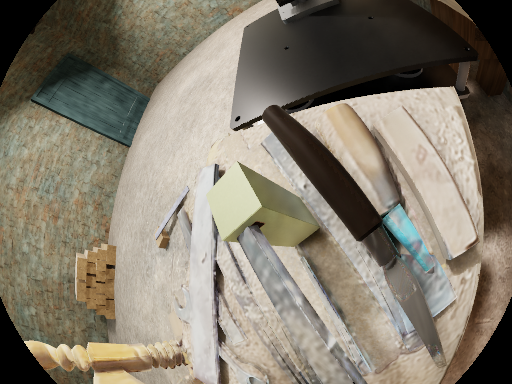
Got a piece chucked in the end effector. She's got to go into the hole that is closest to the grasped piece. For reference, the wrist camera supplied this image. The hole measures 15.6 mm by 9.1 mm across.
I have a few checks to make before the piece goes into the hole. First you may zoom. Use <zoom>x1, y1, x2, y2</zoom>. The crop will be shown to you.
<zoom>190, 180, 310, 300</zoom>
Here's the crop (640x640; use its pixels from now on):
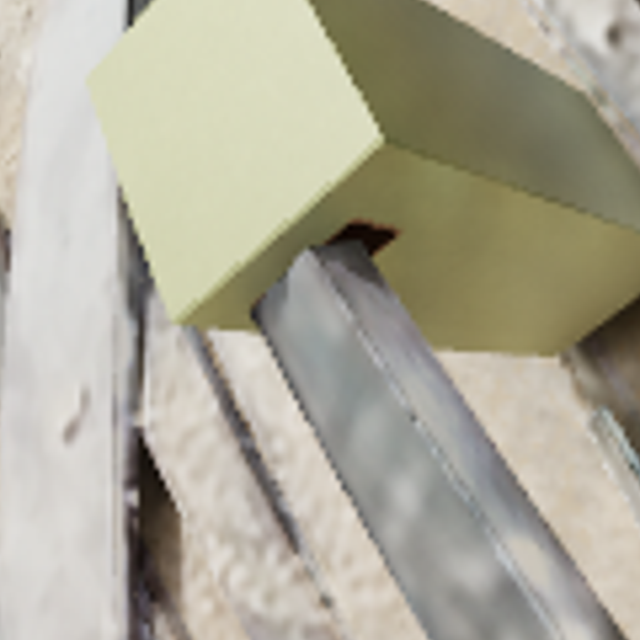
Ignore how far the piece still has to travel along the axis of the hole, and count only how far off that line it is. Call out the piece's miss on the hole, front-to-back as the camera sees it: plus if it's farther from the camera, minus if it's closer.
-3.5 mm
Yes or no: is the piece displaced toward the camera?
Yes
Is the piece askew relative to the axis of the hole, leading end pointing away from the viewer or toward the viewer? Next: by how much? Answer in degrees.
2 degrees toward
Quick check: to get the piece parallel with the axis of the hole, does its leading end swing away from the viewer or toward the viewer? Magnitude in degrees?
2 degrees away
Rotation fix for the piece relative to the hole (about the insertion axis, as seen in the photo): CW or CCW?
CW
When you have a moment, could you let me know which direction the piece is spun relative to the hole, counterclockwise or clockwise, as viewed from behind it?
Counterclockwise
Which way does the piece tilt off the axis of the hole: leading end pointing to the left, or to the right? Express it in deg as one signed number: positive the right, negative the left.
-5
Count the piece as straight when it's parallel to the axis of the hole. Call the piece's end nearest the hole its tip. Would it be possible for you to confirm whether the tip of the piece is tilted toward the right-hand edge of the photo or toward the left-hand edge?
It is tilted toward the left-hand edge.
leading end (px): (300, 271)
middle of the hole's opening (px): (328, 267)
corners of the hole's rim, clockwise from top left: (256, 302), (352, 221), (400, 232), (307, 309)
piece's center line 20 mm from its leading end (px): (392, 424)
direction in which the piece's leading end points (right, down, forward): [-0.49, -0.70, 0.53]
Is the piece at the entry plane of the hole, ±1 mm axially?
yes
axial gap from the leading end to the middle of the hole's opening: 0.7 mm
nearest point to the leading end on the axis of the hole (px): (330, 272)
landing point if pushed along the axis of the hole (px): (298, 266)
